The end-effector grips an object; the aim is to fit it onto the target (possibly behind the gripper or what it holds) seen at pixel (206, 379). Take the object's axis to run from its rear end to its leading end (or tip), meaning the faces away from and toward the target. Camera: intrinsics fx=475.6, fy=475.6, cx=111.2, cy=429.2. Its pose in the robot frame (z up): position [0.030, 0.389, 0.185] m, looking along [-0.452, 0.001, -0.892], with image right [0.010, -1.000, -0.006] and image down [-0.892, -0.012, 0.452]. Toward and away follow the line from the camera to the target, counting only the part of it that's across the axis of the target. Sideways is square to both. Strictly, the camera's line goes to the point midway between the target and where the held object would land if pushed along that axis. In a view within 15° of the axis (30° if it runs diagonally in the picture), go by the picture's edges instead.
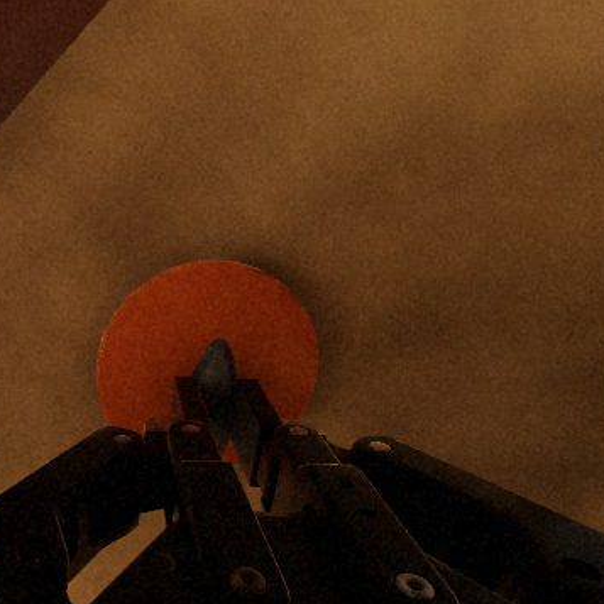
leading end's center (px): (209, 406)
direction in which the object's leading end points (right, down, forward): [0.02, -0.43, 0.90]
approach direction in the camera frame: [0.01, -0.45, 0.89]
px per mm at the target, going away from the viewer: 2.6
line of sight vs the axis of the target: 23 deg
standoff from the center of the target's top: 0.9 mm
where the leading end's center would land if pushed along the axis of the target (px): (209, 405)

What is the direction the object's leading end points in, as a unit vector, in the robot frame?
[-0.02, -0.01, -1.00]

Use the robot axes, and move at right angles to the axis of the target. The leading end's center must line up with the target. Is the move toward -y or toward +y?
+y

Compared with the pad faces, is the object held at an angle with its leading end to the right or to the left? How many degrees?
Hard to tell from this view: somewhere between 25 deg left and 11 deg right. I'd look again from closer, or from another side.

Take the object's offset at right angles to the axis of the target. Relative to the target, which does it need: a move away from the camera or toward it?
toward

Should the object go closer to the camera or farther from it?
Closer

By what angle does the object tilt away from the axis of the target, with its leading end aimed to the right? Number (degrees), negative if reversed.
0
